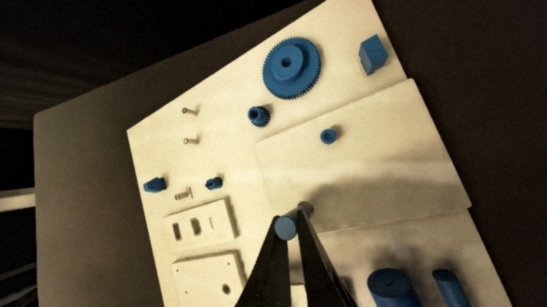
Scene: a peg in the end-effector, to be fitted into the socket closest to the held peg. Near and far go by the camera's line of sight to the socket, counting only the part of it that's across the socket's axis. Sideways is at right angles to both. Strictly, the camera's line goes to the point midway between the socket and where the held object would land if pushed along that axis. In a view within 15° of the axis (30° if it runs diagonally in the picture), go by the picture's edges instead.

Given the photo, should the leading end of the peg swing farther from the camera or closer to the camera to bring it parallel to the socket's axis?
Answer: Closer
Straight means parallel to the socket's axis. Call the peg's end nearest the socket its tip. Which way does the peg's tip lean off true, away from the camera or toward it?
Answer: Away
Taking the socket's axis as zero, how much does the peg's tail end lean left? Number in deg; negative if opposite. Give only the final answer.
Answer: +6
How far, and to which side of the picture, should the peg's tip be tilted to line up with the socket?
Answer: 6° to the left
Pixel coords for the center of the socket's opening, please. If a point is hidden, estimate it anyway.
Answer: [305, 209]
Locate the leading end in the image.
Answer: [302, 214]
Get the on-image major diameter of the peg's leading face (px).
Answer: 18 px
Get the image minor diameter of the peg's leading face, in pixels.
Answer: 16 px
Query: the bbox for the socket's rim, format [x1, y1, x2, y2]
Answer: [296, 201, 313, 218]
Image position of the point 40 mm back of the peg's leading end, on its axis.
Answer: [289, 224]
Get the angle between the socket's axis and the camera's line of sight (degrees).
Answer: 21 deg
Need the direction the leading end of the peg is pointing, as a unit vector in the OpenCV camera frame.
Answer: [0.41, 0.14, 0.90]
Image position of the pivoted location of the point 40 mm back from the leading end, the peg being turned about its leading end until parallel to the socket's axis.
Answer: [292, 232]
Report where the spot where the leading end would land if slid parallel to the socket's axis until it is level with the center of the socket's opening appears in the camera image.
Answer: [303, 212]
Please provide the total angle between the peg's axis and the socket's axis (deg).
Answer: 8 deg
